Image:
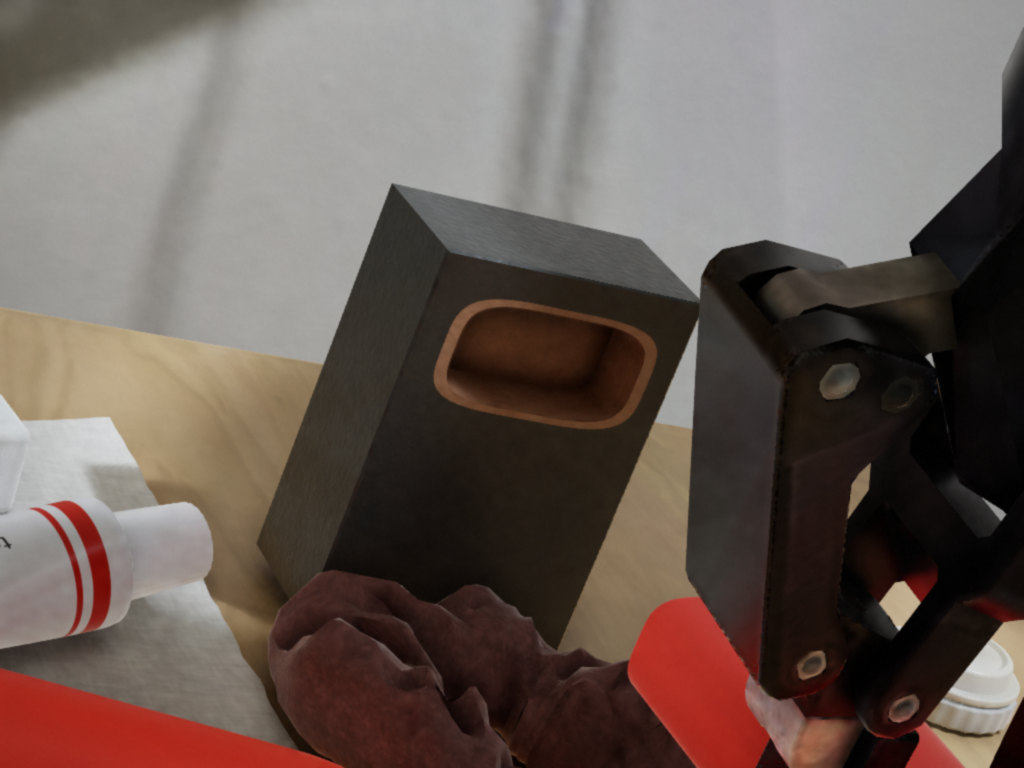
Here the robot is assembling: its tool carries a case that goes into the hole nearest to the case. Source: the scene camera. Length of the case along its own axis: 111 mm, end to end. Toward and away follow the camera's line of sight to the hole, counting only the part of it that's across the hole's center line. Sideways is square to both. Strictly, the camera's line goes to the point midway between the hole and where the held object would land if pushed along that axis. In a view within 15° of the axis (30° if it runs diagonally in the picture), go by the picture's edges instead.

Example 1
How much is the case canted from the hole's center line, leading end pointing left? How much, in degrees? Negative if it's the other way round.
1

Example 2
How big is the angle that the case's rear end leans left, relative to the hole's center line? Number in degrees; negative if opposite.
-1

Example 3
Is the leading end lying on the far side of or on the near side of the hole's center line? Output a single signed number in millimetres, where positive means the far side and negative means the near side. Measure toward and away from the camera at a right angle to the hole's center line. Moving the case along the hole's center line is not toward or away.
-5.5

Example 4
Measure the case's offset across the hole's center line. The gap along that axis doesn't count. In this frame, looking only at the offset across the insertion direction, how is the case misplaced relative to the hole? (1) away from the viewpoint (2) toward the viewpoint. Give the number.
2

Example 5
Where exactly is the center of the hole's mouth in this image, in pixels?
(547, 365)

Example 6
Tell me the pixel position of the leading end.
(735, 653)

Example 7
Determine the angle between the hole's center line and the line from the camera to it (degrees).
36 deg

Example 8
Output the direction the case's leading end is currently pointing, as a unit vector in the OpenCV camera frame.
[-0.38, -0.45, 0.80]

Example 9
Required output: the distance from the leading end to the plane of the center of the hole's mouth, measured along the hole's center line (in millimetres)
108.0 mm

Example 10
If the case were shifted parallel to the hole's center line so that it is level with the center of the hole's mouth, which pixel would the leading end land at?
(505, 371)
